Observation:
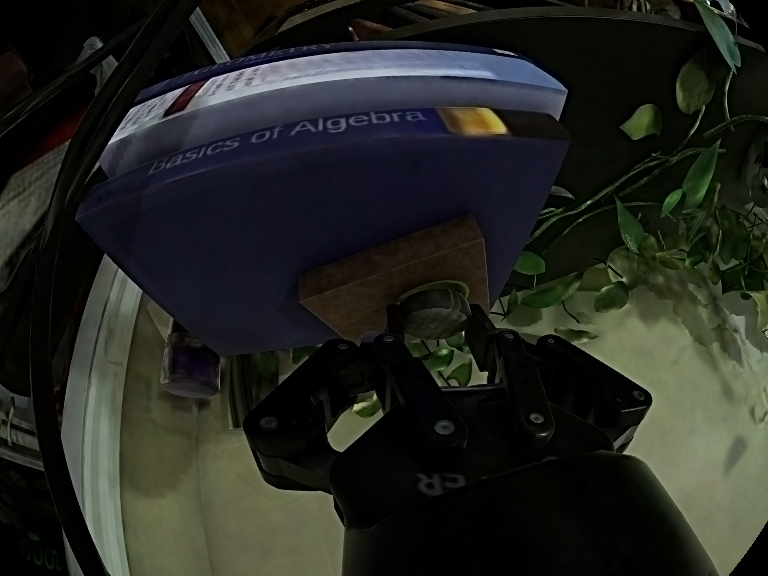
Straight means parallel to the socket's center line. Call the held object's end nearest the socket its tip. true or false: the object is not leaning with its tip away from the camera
false

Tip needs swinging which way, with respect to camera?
Toward the camera.

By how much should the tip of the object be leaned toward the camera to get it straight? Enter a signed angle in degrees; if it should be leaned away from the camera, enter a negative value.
7.2°

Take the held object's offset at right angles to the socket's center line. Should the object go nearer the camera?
No

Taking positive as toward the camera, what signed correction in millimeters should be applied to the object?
-4 mm

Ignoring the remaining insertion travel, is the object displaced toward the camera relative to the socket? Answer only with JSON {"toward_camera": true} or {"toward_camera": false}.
{"toward_camera": true}

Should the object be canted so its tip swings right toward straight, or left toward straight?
Left
